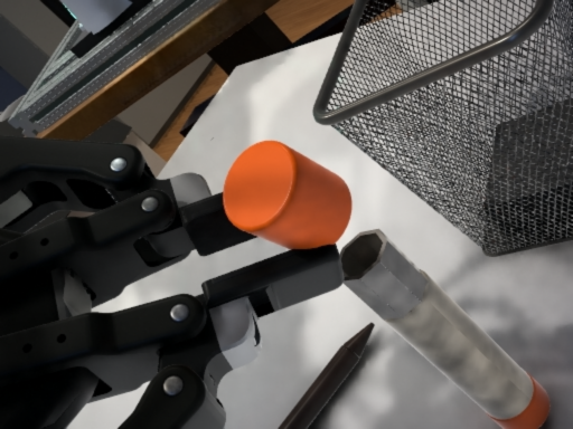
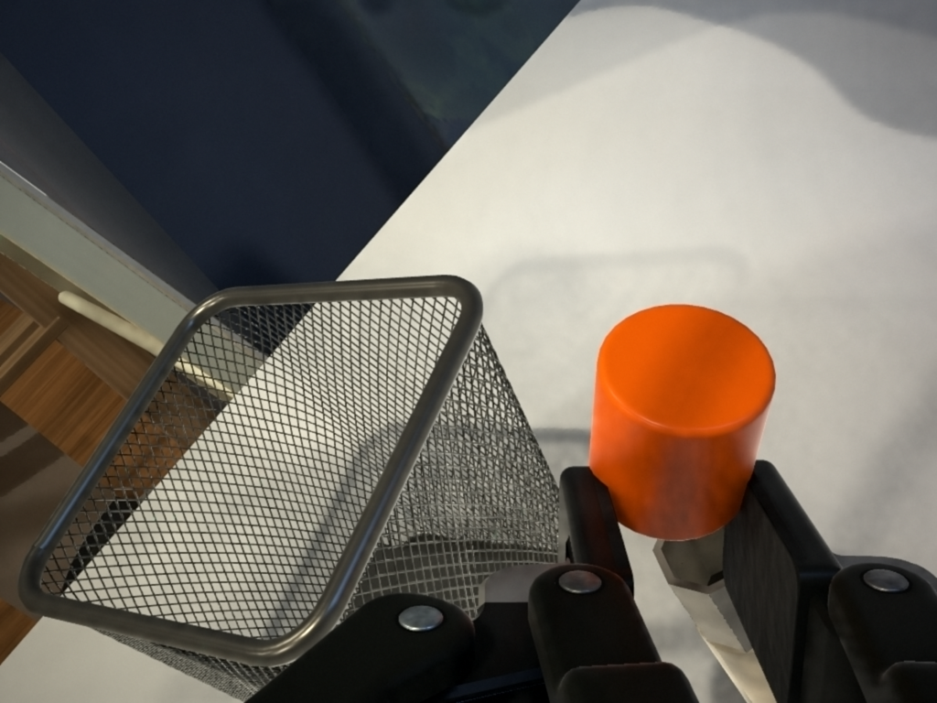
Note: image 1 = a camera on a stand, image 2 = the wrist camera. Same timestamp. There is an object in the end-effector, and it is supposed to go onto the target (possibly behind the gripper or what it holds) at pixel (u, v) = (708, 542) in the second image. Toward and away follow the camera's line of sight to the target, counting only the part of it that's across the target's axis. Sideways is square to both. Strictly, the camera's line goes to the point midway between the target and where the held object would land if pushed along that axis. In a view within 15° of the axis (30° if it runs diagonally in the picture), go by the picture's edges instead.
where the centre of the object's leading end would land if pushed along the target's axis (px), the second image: (707, 542)
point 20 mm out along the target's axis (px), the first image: (317, 213)
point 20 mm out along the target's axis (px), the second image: (667, 476)
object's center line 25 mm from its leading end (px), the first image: (260, 185)
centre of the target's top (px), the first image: (359, 254)
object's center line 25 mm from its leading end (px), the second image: (685, 370)
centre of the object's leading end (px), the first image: (316, 213)
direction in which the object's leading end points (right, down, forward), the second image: [0.03, 0.67, 0.74]
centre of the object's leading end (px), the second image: (666, 476)

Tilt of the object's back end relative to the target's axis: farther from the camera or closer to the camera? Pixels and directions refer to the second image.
closer

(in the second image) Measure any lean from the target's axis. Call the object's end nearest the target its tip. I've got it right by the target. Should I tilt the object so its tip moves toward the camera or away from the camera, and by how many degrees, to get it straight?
Tip toward the camera, 10°
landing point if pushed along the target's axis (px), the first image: (359, 254)
